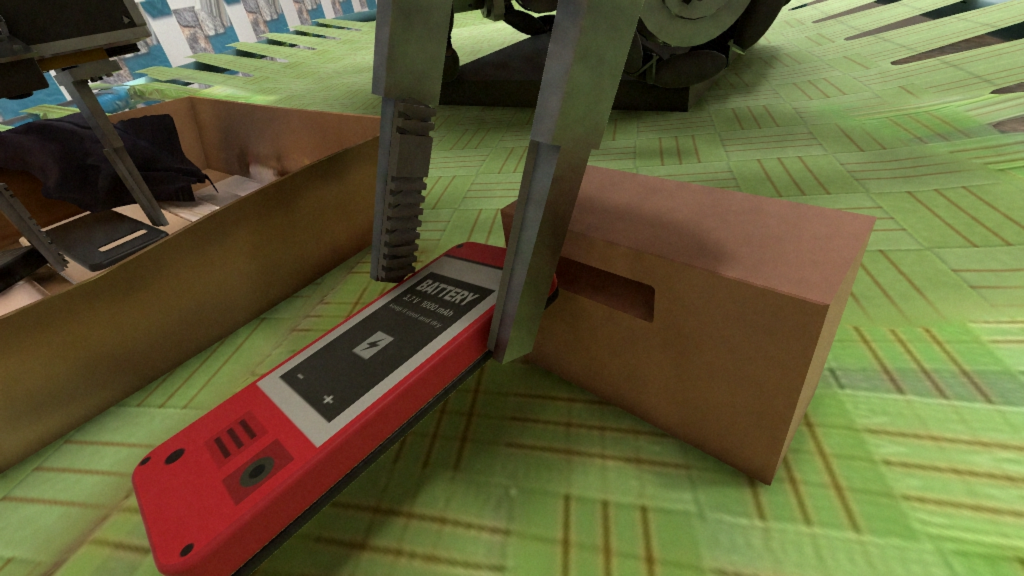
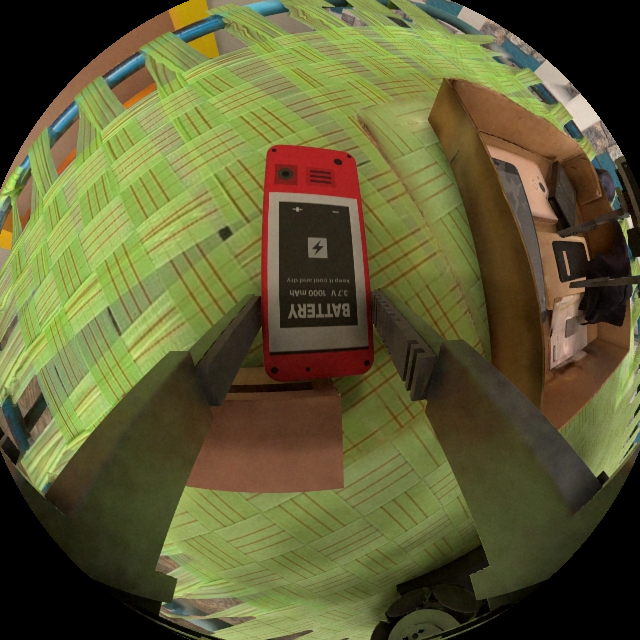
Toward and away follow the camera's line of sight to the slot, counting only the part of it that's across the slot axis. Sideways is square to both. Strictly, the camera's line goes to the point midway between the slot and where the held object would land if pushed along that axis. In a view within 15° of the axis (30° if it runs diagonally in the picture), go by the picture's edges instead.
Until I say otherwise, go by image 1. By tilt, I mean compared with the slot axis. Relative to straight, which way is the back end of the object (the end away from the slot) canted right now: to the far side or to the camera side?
Far side

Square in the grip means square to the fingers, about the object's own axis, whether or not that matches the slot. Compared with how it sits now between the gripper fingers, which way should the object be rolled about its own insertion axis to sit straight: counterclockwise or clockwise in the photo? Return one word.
clockwise

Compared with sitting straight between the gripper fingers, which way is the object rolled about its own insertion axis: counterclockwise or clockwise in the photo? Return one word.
counterclockwise

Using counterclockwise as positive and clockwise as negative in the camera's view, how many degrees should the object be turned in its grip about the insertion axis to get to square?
-14°

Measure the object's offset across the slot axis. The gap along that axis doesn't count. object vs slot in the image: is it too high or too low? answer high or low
high

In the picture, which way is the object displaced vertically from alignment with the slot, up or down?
Up

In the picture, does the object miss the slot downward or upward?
It misses upward in the picture.

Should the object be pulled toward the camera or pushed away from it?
pulled

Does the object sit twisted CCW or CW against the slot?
It sits twisted 9° CCW.
